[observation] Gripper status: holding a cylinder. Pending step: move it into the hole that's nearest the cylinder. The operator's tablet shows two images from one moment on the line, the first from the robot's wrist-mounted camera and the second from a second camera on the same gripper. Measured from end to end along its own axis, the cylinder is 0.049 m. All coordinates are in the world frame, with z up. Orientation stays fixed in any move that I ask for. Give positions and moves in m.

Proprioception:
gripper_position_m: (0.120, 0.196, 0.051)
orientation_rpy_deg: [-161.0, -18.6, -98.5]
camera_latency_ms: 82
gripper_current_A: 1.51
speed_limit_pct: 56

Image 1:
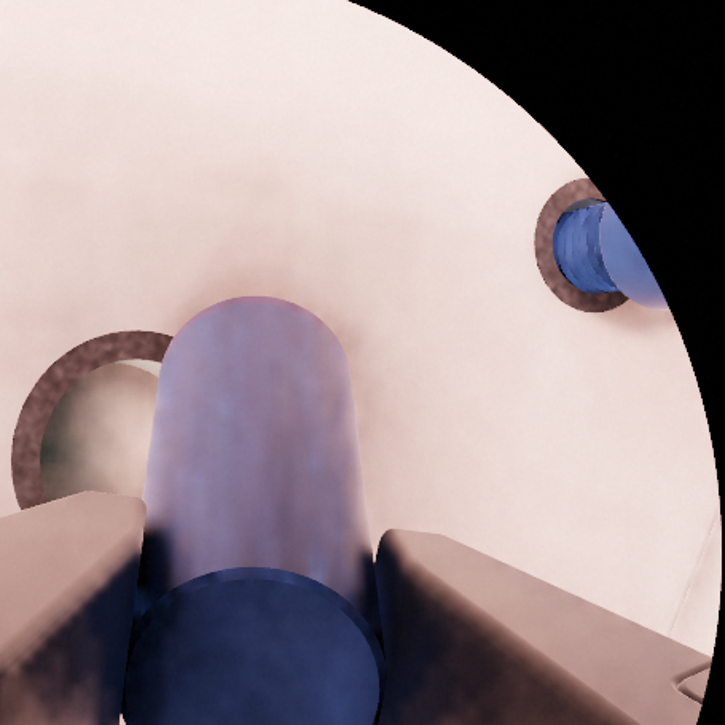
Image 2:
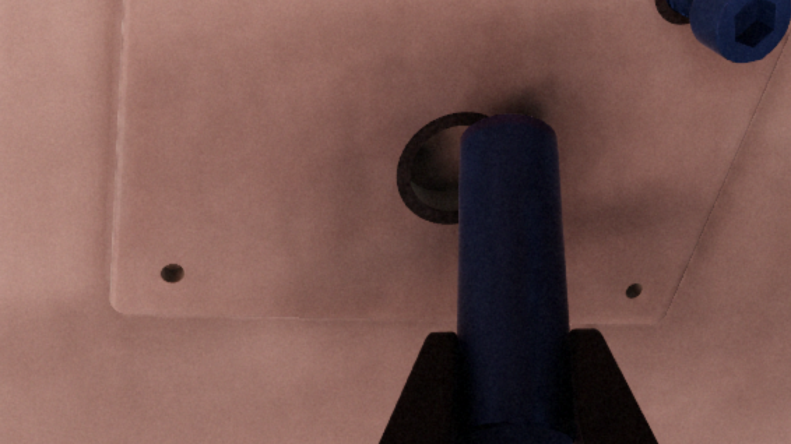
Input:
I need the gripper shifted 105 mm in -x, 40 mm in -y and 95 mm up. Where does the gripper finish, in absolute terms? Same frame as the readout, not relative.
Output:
(0.015, 0.156, 0.146)
